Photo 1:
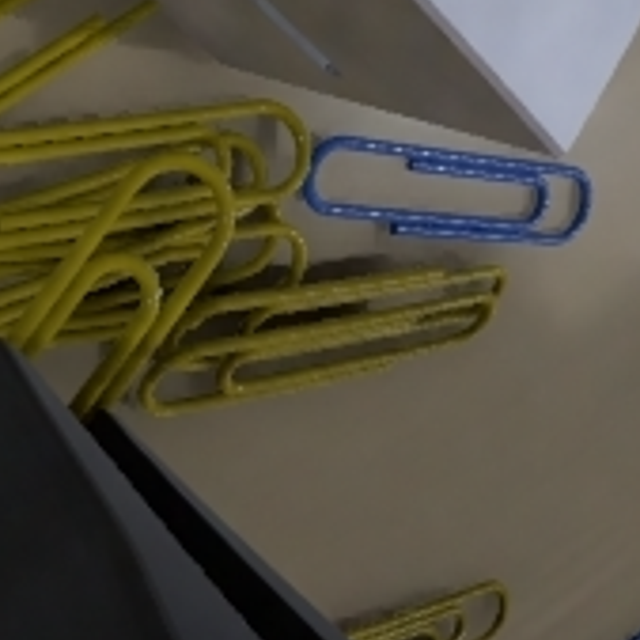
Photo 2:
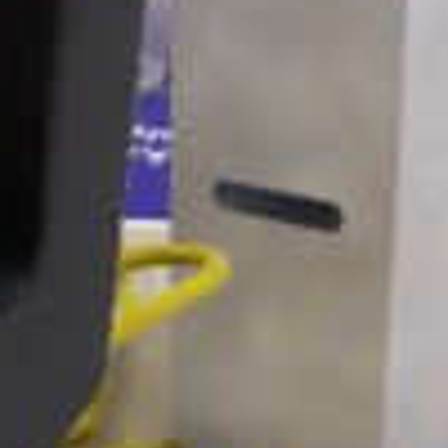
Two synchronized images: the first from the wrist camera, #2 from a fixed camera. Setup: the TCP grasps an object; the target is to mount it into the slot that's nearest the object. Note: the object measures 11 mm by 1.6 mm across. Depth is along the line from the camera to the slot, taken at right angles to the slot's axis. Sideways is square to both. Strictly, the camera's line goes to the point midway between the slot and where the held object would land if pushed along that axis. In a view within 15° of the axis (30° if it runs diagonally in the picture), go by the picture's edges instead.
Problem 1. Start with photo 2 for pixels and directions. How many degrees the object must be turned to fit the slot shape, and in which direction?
8° clockwise
